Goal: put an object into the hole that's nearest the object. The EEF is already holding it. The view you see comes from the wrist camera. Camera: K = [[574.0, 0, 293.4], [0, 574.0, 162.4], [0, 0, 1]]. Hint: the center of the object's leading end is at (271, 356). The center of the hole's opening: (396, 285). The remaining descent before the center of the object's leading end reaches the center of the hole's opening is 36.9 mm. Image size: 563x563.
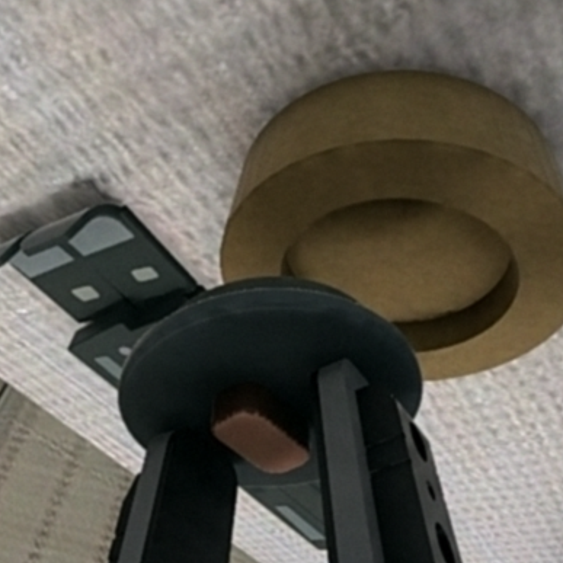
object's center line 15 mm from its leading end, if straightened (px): (260, 423)
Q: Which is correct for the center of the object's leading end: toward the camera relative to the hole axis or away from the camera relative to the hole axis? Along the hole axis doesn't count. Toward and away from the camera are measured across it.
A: toward
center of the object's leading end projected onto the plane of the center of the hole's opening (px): (290, 234)
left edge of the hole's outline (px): (280, 276)
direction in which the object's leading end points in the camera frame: [-0.05, -0.55, 0.83]
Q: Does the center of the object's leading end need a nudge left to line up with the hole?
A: no
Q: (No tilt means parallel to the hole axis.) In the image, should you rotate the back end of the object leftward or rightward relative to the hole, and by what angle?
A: Leftward, 9°
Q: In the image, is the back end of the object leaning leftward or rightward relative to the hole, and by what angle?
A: Rightward, 9°
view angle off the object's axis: 52°
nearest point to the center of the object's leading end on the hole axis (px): (400, 410)
